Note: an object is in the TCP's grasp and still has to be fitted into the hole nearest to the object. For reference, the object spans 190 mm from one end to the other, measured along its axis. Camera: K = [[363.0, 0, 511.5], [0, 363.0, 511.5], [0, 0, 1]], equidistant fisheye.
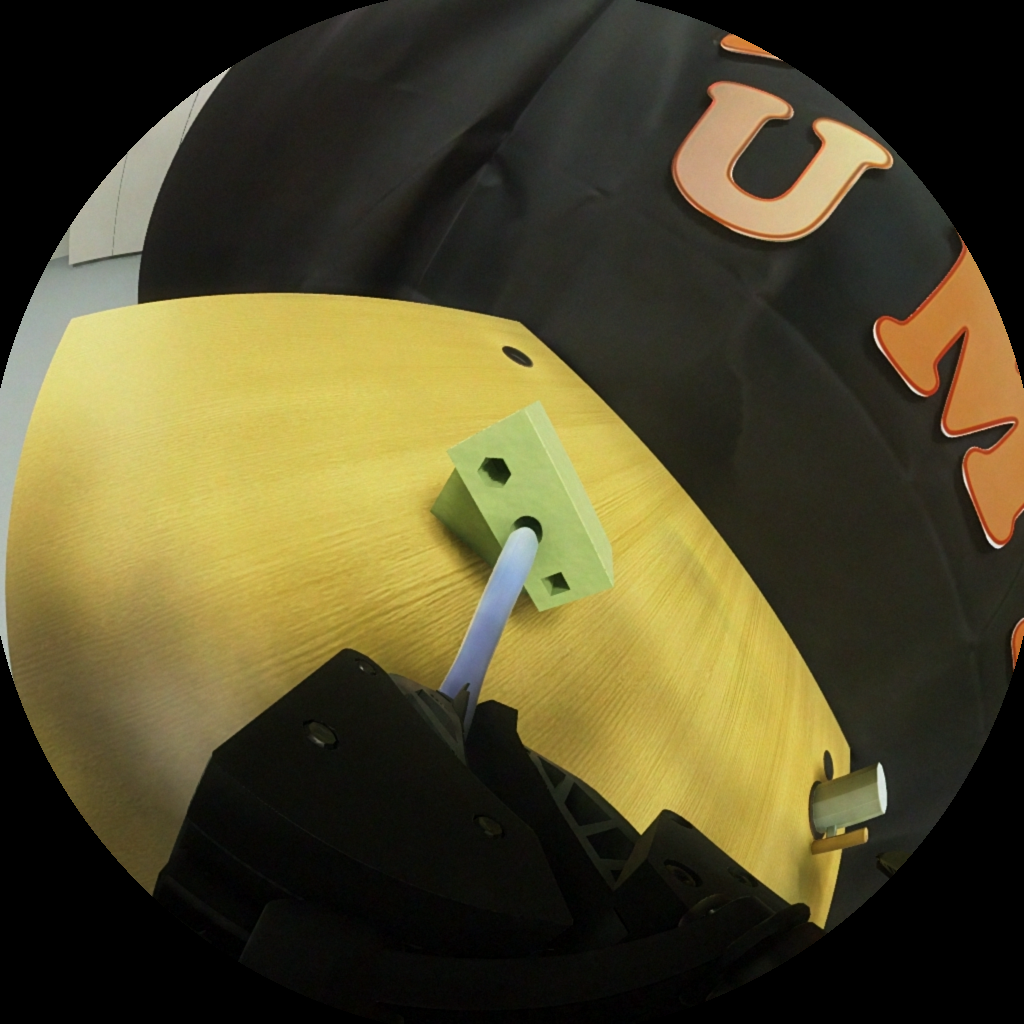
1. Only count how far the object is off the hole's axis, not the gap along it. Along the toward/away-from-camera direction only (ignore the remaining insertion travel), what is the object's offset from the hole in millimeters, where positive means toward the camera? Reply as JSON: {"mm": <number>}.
{"mm": 2.4}
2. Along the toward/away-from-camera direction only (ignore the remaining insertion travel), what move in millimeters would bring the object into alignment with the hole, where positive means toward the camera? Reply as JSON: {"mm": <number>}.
{"mm": -2.4}
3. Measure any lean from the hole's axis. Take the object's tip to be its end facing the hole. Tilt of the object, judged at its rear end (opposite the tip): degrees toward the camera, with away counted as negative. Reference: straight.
-8°
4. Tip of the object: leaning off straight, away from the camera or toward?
Toward
